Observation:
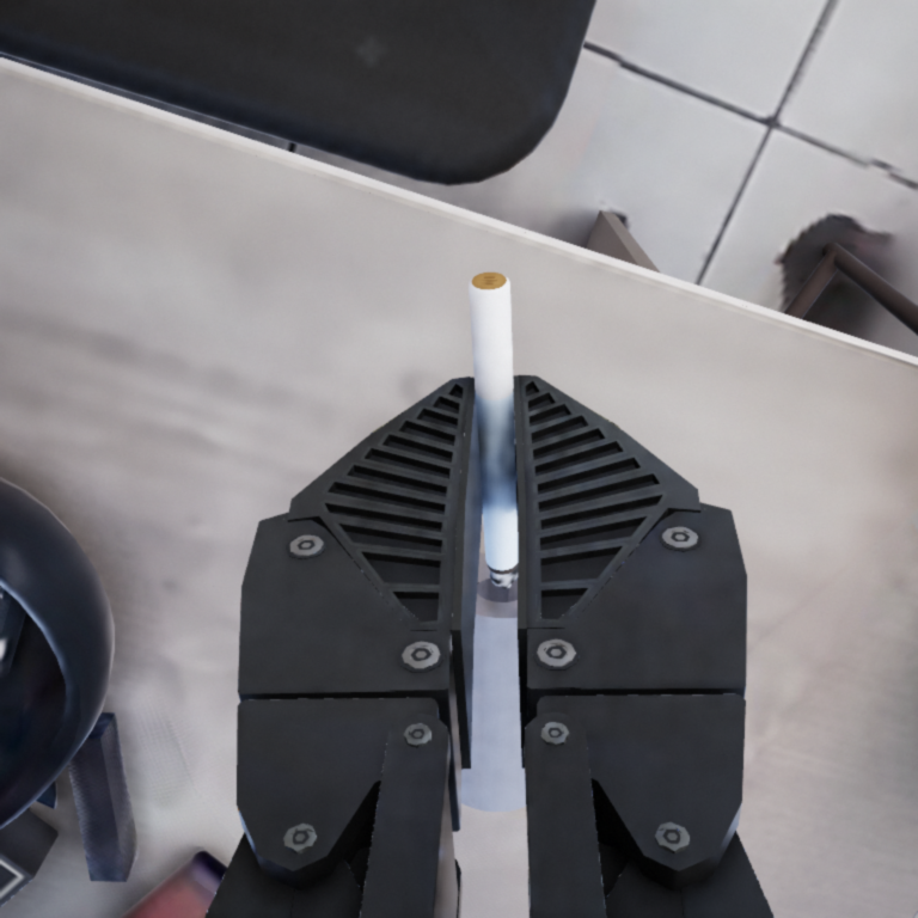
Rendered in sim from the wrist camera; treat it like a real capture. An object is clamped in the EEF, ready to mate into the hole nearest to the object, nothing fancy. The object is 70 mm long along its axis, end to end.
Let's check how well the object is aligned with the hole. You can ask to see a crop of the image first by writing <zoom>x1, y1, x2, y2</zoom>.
<zoom>360, 430, 590, 660</zoom>
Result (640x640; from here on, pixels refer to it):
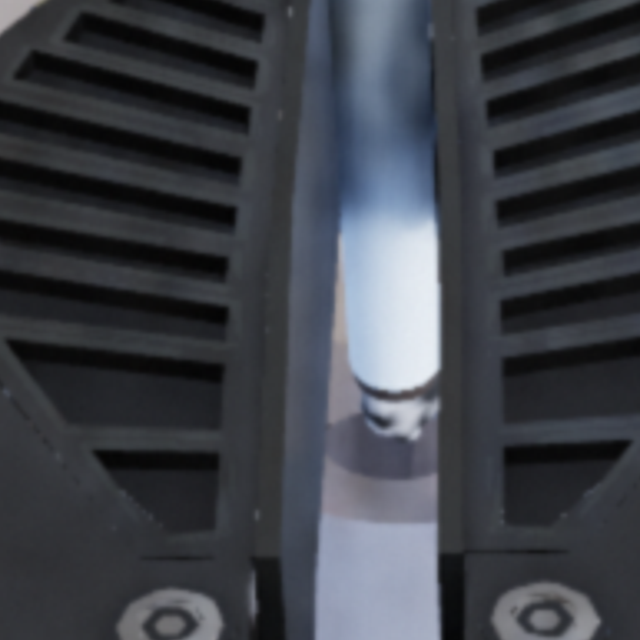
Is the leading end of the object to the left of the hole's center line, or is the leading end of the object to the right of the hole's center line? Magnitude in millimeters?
0.4 mm right
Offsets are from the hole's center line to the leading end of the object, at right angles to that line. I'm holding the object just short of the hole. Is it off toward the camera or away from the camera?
It's off toward the camera.
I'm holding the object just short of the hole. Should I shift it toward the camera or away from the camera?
I should shift it away from the camera.
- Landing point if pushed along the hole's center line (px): (397, 456)
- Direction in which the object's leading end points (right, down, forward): [0.06, 0.77, 0.64]
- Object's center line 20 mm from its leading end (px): (389, 226)
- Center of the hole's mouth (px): (392, 442)
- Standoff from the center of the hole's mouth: 2.5 mm
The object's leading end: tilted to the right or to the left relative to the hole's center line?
Right
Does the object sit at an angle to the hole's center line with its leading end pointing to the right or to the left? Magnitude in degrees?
3° right
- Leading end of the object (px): (398, 426)
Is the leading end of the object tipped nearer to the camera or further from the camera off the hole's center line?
Further
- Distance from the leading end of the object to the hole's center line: 2.1 mm
